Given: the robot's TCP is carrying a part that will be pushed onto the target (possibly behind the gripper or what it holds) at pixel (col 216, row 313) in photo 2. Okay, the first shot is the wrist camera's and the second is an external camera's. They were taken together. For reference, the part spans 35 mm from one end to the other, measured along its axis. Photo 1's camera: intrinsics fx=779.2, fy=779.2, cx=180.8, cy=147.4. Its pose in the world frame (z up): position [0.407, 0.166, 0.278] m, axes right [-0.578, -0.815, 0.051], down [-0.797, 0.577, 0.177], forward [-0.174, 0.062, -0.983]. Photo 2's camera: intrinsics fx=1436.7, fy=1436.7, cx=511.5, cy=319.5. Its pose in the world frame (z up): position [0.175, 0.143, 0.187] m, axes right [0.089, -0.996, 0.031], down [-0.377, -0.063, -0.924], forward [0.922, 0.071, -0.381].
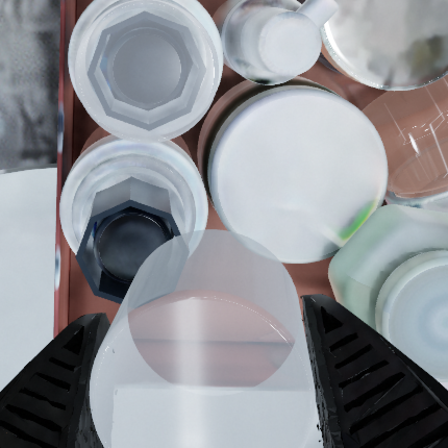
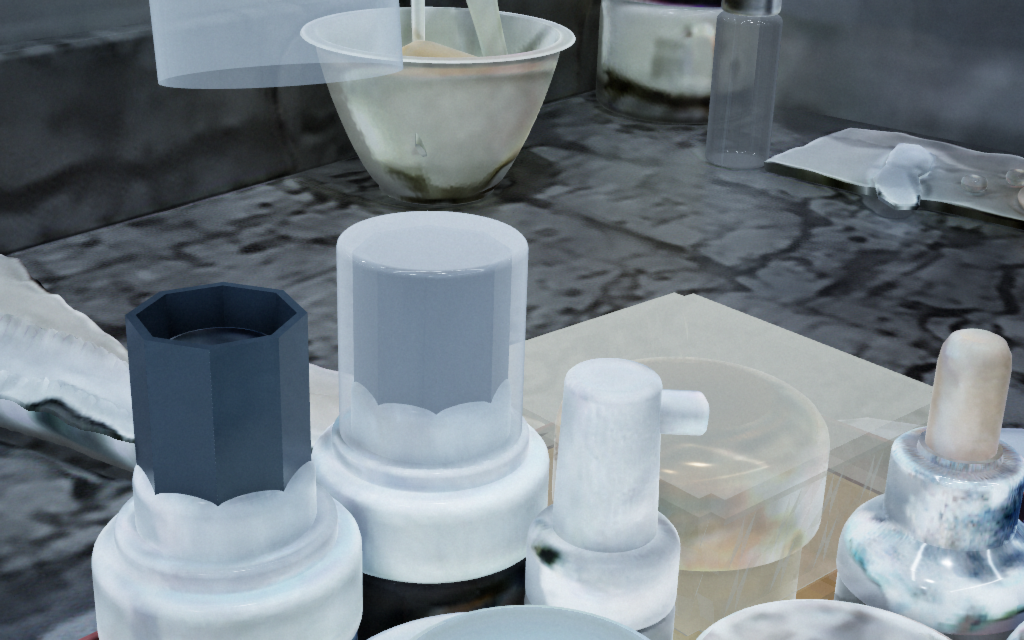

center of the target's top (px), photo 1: (132,255)
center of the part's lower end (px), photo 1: (212,313)
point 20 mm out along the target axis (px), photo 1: (131,286)
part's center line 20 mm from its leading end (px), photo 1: (206,357)
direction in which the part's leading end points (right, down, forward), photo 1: [0.09, -0.13, 0.99]
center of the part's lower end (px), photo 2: (282,74)
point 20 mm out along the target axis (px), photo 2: (209,181)
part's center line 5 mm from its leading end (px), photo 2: (278,35)
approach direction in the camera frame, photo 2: [-0.03, 0.92, 0.38]
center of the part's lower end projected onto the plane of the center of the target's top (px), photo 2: (290,340)
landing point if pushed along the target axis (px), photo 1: (197,250)
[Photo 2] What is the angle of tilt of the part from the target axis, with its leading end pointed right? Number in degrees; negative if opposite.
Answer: 3
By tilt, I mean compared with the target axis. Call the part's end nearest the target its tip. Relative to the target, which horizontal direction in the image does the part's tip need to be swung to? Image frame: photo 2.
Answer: Left
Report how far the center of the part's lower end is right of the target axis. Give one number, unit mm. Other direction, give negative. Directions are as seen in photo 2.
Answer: 10.1
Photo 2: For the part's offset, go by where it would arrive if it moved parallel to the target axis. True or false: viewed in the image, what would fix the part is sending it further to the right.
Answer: False
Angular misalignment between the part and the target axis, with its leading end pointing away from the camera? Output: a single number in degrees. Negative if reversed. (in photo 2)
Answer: -8
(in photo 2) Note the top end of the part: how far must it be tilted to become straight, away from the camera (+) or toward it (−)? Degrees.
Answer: -8°
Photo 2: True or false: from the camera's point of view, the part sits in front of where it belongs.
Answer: True
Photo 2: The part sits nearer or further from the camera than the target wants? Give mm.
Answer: Nearer, 11.0 mm.
